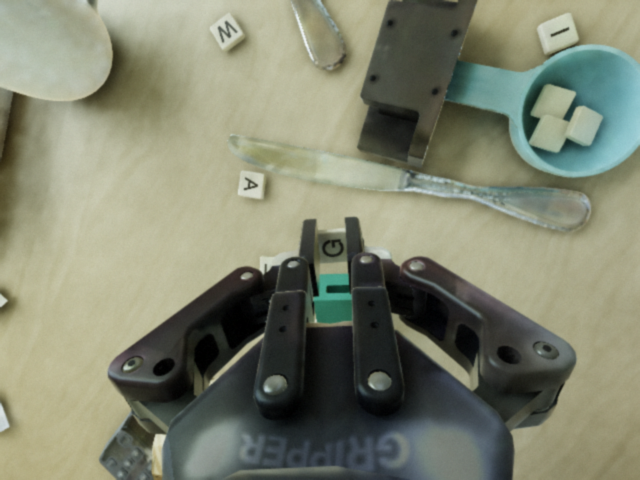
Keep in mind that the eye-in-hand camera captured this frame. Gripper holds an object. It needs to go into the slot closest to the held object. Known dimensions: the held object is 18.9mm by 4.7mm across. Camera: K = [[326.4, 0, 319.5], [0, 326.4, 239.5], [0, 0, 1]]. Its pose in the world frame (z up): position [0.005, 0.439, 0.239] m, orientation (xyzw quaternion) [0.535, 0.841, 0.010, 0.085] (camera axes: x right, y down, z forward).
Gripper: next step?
Tilt the object's back end 6 degrees to the near side, pivoting on its leading end. Turn it 4 degrees clockwise, as seen from its back end. Move the object 4 mm right and 6 mm to the far side. Then push it straight in.
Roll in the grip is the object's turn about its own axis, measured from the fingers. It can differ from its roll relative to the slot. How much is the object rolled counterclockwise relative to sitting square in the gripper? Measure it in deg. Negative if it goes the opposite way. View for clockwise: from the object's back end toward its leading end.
0
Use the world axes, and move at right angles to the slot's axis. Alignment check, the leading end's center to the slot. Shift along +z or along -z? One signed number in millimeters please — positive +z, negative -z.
-6
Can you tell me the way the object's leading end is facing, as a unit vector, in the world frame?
[0.82, 0.45, -0.36]
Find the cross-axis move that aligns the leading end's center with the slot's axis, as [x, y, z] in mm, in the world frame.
[-4.0, 1.1, -5.8]
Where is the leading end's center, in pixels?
[334, 261]
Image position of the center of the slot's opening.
[343, 288]
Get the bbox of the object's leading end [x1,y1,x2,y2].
[317, 257, 351, 264]
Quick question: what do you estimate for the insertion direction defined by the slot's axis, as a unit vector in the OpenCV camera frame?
[0.11, 0.83, 0.54]
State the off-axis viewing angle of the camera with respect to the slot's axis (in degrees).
48 degrees
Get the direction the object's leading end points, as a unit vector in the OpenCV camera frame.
[0.11, 0.89, 0.45]
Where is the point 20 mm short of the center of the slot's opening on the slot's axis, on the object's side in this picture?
[340, 262]
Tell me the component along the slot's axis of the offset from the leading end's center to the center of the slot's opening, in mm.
26 mm
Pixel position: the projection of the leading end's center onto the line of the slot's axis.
[340, 254]
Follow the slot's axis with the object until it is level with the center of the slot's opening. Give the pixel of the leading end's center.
[338, 296]
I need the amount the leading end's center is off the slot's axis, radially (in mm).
7 mm
